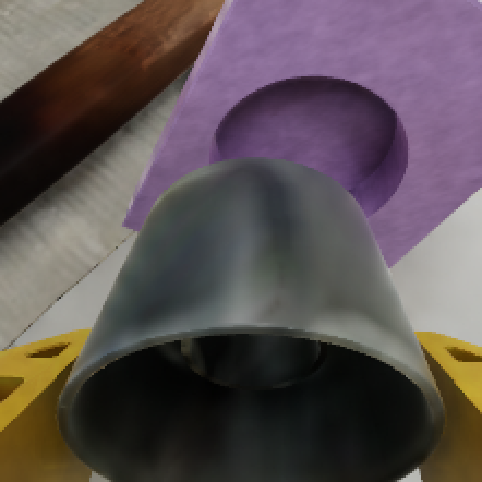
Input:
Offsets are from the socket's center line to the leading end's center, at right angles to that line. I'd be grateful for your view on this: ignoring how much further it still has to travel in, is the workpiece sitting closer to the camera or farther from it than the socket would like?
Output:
closer
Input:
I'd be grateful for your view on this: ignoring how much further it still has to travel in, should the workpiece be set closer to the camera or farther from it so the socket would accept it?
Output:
farther
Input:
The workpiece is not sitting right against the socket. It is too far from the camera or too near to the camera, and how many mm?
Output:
Too near to the camera, by 3.8 mm.
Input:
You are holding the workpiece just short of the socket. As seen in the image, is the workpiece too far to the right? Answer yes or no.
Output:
No
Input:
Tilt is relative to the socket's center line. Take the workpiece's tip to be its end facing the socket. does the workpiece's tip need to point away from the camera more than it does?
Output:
no
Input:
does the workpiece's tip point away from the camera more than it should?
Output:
yes
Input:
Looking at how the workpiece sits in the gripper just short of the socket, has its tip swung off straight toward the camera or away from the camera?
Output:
Its tip has swung 3° away from the camera.
